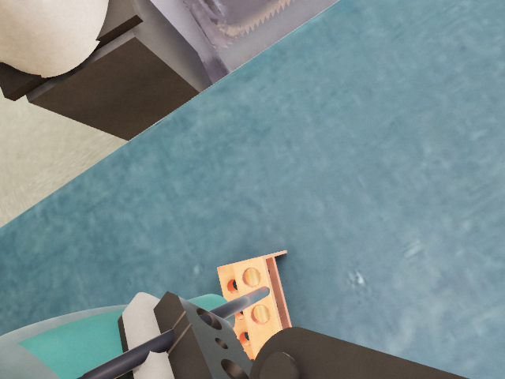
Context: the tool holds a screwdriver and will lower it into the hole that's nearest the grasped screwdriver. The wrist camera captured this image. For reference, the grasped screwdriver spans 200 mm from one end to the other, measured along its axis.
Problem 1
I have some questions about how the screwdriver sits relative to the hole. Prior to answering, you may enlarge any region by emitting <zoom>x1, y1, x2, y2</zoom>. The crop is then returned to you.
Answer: <zoom>200, 210, 310, 320</zoom>
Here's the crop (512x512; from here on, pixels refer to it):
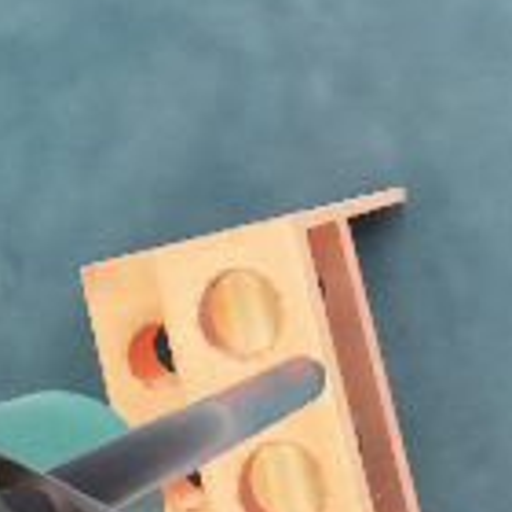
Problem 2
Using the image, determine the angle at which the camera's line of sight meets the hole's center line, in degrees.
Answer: 15.2
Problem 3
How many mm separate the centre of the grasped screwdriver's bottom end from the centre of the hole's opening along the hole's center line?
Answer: 38.6 mm
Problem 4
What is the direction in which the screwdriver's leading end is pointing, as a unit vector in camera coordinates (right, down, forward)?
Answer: [0.26, 0.11, 0.96]
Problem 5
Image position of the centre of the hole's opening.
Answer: [239, 314]
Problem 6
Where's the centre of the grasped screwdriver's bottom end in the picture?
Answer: [318, 370]
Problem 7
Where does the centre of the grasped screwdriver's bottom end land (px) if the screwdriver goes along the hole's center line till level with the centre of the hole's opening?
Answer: [373, 335]
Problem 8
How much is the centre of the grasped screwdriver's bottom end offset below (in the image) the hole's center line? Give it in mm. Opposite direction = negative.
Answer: +2.5
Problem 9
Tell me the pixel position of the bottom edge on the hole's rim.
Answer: [239, 358]
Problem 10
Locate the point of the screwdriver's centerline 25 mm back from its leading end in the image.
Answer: [269, 396]
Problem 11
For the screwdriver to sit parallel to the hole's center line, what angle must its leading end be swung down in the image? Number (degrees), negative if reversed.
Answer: -0.8
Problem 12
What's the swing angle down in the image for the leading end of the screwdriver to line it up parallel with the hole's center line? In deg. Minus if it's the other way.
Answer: -0.8
